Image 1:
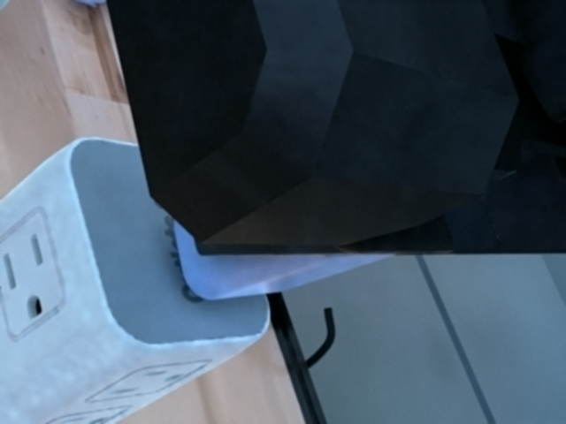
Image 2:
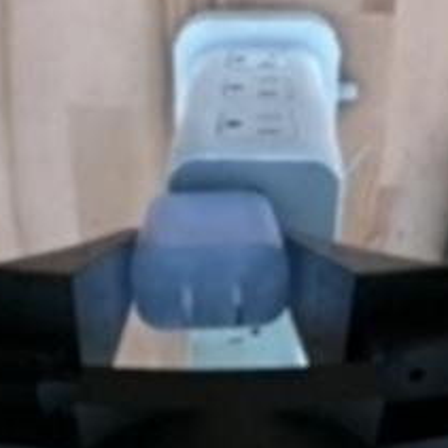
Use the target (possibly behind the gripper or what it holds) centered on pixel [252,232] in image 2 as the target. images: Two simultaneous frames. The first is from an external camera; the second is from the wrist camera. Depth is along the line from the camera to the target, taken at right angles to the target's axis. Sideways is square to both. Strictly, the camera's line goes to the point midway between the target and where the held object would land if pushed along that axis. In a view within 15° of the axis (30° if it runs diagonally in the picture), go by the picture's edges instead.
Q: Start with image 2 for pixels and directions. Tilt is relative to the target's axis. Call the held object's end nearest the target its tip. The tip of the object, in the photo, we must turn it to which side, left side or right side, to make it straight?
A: right
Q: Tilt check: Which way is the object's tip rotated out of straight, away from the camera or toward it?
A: The tip is rotated 11° away from the camera.
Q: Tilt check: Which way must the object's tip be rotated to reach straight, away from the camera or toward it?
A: The tip must be rotated 11° toward the camera.
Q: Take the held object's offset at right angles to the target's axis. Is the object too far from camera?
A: No
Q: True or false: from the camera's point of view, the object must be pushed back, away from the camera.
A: True
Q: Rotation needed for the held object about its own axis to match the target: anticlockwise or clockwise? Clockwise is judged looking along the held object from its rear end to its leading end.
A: Clockwise
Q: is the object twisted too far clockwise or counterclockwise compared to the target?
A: counterclockwise
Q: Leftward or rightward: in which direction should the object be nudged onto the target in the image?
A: Rightward
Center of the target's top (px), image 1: (175, 239)
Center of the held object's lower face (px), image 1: (237, 248)
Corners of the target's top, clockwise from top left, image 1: (54, 127), (219, 156), (283, 338), (115, 353)
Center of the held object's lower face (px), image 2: (208, 229)
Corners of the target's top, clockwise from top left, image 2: (162, 153), (346, 156), (332, 298), (169, 295)
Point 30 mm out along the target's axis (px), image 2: (251, 286)
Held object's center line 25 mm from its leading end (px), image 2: (209, 261)
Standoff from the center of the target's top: 7.1 mm
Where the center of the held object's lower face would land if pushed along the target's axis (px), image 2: (209, 218)
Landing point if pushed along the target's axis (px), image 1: (220, 259)
